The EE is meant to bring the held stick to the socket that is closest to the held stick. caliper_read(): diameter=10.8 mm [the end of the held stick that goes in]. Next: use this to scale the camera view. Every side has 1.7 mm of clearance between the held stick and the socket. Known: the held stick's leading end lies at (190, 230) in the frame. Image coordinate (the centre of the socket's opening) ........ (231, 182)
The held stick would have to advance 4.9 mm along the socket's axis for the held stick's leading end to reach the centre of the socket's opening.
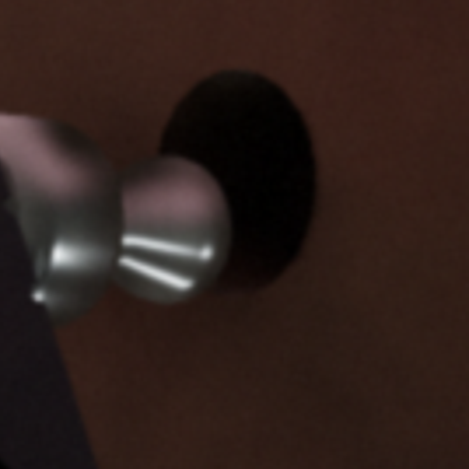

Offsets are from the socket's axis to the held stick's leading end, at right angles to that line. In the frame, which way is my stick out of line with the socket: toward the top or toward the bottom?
bottom

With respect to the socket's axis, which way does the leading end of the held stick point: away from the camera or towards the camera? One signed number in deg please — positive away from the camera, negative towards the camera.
2

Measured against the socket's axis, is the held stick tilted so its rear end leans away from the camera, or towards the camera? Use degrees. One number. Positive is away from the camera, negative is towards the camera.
-2

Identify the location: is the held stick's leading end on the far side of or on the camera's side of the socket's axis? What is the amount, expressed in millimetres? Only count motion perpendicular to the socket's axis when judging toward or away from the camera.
Camera's side, 1.9 mm

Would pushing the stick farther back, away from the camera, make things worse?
No
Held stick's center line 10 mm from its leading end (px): (61, 224)
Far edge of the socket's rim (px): (154, 179)
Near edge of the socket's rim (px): (316, 185)
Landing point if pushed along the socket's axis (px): (251, 232)
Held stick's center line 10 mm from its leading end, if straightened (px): (57, 224)
